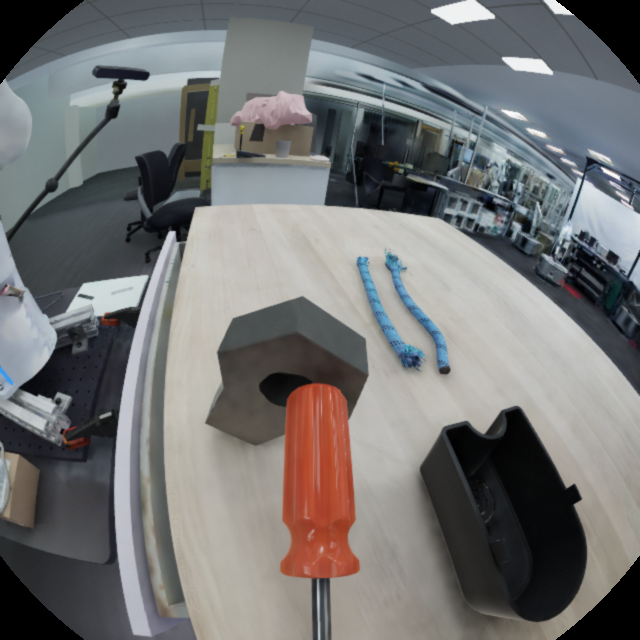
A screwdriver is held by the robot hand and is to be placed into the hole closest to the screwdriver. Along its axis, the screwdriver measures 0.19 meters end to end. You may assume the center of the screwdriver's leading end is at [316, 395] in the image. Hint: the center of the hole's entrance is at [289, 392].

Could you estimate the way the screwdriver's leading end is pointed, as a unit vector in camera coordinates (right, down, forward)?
[-0.02, -0.68, 0.73]
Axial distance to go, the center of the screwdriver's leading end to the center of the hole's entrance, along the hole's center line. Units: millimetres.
7.7 mm
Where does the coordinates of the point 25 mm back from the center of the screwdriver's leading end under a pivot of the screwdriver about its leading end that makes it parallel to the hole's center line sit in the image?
[312, 439]
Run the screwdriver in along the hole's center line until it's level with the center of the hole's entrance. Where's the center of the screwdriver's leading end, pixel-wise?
[317, 383]
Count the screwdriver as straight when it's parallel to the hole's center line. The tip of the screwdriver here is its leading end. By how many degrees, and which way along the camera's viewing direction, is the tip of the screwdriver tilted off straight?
4° toward the camera
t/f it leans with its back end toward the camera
false
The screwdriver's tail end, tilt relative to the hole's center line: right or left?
Right
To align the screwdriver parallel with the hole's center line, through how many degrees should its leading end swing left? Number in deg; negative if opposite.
-5
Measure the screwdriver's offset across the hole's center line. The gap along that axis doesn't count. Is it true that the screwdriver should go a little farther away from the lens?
Yes
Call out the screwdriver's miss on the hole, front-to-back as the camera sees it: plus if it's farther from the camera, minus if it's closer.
-11.0 mm
